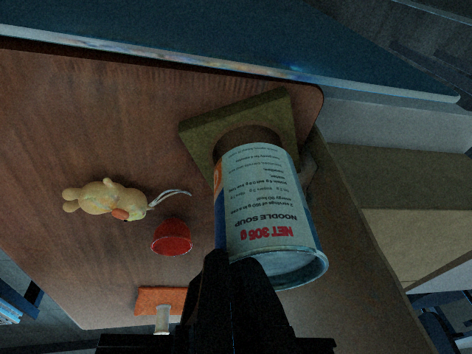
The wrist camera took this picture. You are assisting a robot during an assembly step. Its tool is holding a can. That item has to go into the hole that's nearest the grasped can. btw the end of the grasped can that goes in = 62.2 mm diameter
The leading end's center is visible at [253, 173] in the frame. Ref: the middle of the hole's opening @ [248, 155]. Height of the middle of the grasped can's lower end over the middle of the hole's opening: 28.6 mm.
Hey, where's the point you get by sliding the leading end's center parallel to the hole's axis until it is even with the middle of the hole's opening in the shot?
[247, 150]
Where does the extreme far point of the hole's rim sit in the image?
[253, 178]
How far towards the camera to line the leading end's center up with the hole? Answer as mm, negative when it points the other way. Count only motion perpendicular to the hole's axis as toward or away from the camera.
-6
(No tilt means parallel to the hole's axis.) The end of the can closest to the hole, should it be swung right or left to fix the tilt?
It should be swung left.
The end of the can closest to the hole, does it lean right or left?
It leans right.
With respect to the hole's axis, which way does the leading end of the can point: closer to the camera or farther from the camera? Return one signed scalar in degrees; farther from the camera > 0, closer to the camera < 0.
-2
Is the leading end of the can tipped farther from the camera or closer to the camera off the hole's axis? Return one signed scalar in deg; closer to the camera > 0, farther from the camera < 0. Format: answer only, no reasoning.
2
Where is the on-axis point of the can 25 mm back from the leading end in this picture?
[257, 198]
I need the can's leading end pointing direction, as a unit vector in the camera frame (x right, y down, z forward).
[-0.07, -0.74, 0.67]
